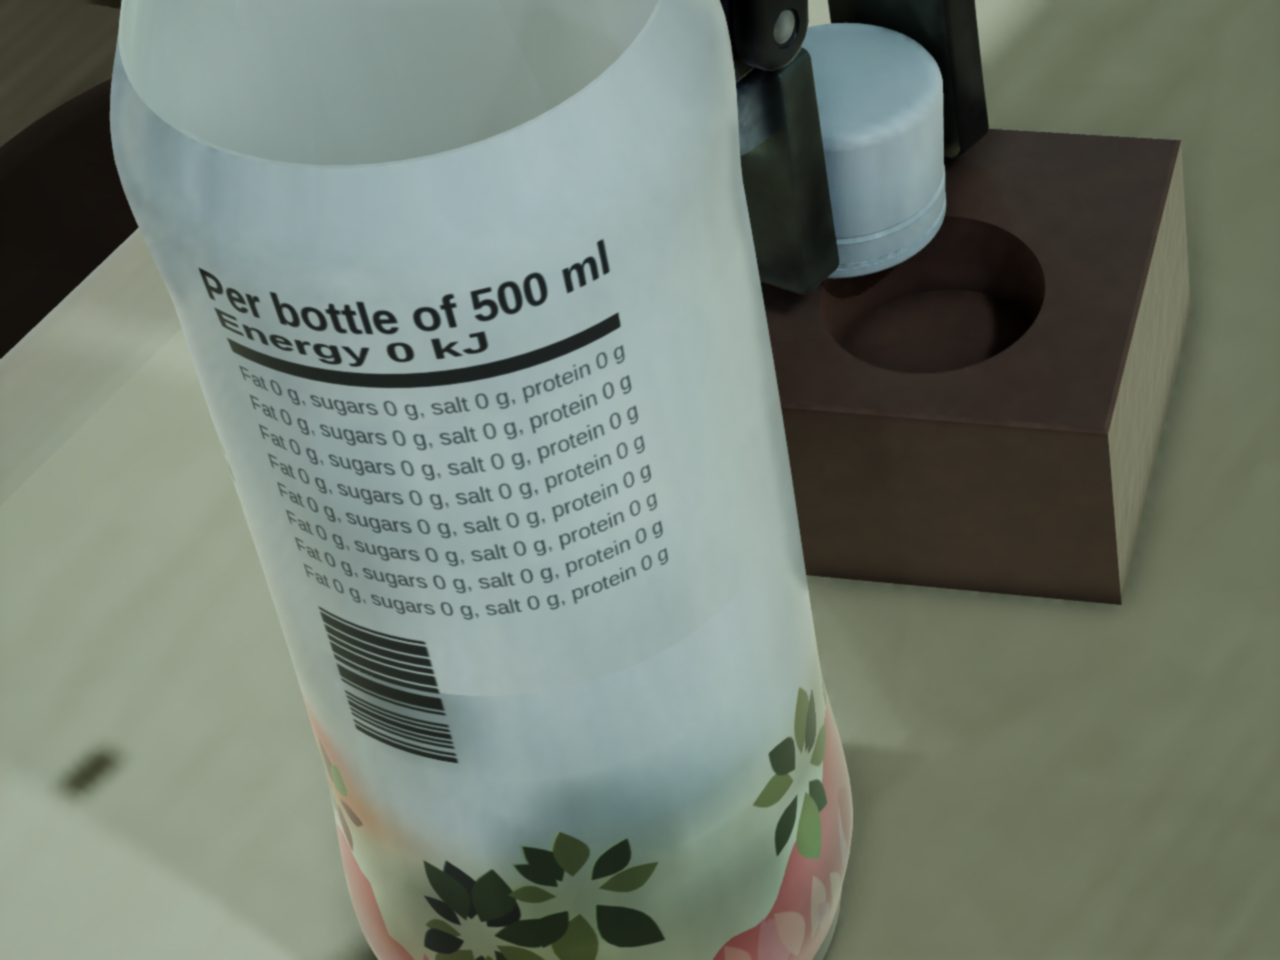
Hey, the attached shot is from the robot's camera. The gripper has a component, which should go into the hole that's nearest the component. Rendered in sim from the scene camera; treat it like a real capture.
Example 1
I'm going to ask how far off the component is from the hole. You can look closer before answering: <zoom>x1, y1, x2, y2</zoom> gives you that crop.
<zoom>440, 0, 1070, 630</zoom>
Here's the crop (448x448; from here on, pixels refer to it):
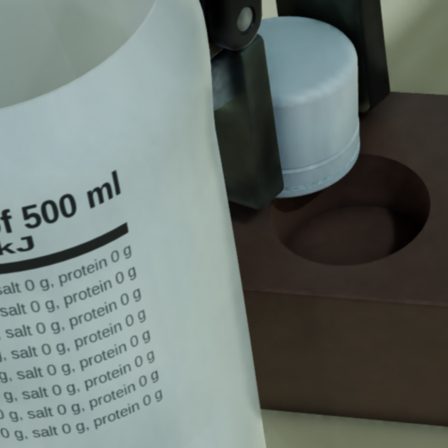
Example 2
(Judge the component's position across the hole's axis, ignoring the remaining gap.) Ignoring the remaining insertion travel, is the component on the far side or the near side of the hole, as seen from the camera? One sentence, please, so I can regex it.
It is on the far side.
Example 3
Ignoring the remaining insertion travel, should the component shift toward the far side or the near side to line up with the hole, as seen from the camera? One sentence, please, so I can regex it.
It should shift toward the near side.
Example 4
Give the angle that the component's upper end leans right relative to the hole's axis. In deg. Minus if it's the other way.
4
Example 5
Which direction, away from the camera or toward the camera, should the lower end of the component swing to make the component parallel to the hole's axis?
Away
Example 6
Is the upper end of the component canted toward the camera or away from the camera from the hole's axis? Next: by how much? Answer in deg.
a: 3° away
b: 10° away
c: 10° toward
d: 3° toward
a
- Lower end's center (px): (283, 151)
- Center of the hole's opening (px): (349, 208)
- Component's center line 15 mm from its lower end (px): (280, 91)
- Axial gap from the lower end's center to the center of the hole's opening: 1.5 mm
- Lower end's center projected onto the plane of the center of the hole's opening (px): (284, 156)
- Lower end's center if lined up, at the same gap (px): (349, 202)
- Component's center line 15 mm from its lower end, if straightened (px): (275, 94)
